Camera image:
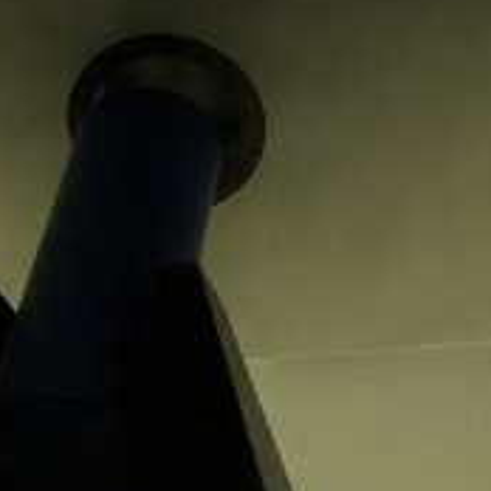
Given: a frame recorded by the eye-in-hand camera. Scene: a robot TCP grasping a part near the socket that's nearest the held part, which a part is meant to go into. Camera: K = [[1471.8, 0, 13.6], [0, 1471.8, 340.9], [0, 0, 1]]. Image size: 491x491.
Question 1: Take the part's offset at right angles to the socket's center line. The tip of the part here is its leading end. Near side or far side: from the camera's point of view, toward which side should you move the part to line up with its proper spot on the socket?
Near side
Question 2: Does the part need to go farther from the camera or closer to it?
Closer to the camera, by 1.6 mm.
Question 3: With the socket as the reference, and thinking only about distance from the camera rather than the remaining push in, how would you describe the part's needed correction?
Closer to the camera
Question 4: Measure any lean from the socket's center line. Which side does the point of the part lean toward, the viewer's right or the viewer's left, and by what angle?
The viewer's left, 3°
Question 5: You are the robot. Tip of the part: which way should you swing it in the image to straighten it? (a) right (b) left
a
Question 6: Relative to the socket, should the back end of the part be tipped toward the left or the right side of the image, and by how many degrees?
Toward the left side, 3 degrees
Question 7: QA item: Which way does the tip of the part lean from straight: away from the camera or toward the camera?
The tip leans 5° toward the camera.
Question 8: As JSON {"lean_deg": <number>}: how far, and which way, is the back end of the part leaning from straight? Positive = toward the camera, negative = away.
{"lean_deg": -5}
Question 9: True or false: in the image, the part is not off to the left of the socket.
False
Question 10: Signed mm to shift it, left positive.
-1.0 mm
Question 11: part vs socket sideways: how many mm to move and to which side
1.0 mm, right
